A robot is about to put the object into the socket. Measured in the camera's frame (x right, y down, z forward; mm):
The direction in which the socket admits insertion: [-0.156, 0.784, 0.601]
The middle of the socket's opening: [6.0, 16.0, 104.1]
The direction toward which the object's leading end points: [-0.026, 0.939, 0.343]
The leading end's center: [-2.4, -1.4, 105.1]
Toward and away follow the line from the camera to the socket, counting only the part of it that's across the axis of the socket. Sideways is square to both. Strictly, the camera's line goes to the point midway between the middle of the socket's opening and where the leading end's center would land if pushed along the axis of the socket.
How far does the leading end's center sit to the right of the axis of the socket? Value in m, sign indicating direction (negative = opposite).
-0.0120
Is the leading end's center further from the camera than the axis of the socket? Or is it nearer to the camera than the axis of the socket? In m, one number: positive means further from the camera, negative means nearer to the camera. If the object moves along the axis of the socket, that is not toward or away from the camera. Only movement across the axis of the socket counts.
+0.0095
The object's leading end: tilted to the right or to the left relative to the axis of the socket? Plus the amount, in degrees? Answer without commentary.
Right, 10°
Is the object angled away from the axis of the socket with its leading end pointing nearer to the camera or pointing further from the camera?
Nearer
